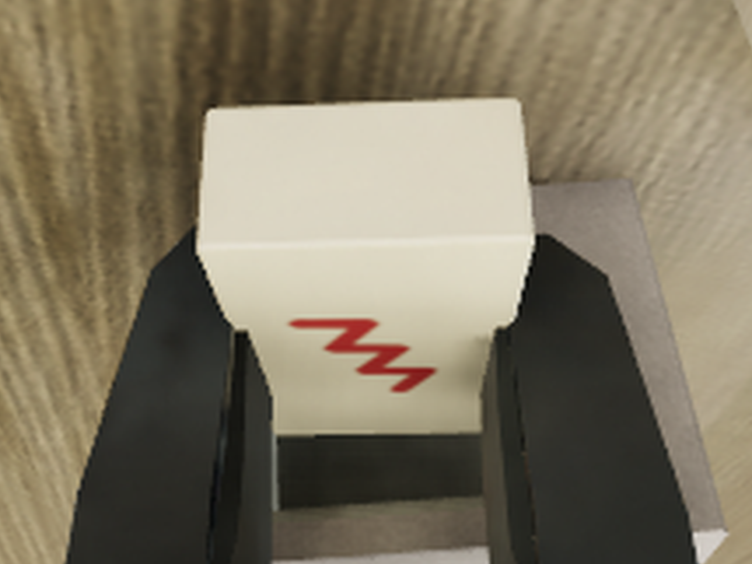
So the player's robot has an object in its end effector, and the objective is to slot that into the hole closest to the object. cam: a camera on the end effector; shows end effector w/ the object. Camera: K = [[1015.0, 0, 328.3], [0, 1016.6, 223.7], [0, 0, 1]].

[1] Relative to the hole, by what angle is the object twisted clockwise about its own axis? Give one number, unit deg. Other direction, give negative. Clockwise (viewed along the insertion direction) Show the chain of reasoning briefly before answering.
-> Across its leading end, its midline runs from (274, 385) to (483, 381)
Matched to the hole, that would run from (274, 391) to (483, 375)
So it's rolled about 3° clockwise
Answer: 3
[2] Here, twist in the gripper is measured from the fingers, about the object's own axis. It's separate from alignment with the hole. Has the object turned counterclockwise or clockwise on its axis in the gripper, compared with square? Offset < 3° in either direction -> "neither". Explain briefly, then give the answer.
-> Across its leading end, its midline runs from (274, 385) to (483, 381)
Square in the fingers, that would run from (274, 384) to (483, 382)
So it's rolled about 1° counterclockwise
Answer: neither
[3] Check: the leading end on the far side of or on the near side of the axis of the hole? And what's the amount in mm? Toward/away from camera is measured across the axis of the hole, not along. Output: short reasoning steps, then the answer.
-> Leading end at (378, 383), hole at (379, 444)
Gap along the axis ≈ 3.6 mm
Pushed straight in, it lands at (379, 393)
Its miss has a component of 51.0 px to the far side
Scale that way ≈ 6.62 px/mm
Offset = 51.0 / 6.62 = 7.7 mm
Answer: Far side, 7.7 mm
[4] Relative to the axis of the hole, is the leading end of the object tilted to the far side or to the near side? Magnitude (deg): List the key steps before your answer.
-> Leading end at (378, 383)
50 mm back along its center line: (368, 222)
If it were straight, that would be at (364, 168)
The difference has a component of 52.0 px to the near side
At about 8.24 px/mm, that's 52.0 / 8.24 = 6.3 mm
Its rear end leans asin(6.3 / 50) = 7° that way, so its leading end points to the far side
Answer: Far side, 7°
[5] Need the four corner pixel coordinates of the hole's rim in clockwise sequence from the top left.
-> (268, 398), (483, 382), (500, 494), (270, 511)
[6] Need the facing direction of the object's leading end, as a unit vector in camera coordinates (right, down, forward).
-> [0.06, 0.45, 0.89]
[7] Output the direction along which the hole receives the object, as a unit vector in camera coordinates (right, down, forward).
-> [0.07, 0.56, 0.83]
